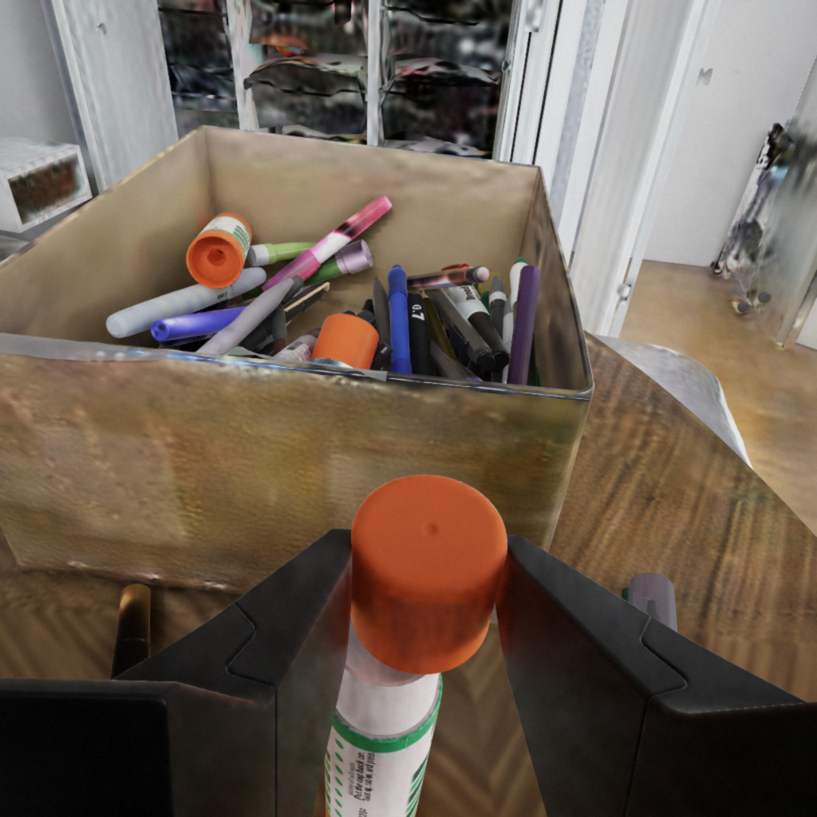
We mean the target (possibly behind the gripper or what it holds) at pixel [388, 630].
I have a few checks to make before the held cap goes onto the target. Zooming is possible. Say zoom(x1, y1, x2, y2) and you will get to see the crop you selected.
zoom(250, 450, 550, 750)
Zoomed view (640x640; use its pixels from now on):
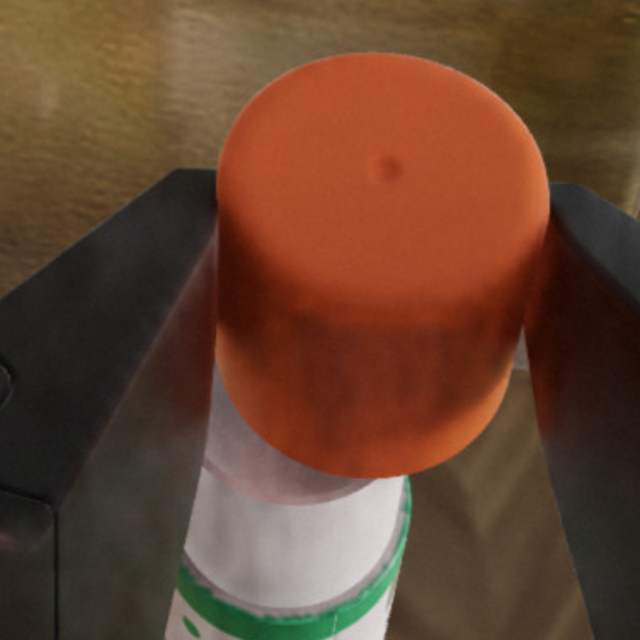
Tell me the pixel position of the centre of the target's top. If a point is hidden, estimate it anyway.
[295, 385]
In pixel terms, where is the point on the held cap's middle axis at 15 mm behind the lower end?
[376, 231]
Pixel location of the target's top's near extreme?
[278, 505]
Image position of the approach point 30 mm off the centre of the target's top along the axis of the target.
[316, 172]
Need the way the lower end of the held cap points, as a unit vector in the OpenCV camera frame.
[-0.06, 0.76, 0.64]
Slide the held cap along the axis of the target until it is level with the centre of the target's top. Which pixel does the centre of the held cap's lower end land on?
[353, 403]
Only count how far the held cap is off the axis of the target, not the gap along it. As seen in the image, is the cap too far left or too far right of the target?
Too far right
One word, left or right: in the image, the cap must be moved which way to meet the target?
left
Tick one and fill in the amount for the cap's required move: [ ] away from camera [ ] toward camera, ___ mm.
Away from camera, 1.0 mm
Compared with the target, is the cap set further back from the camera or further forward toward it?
Further forward
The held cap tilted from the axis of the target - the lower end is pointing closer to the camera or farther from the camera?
Farther
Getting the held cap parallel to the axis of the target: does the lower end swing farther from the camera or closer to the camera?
Closer
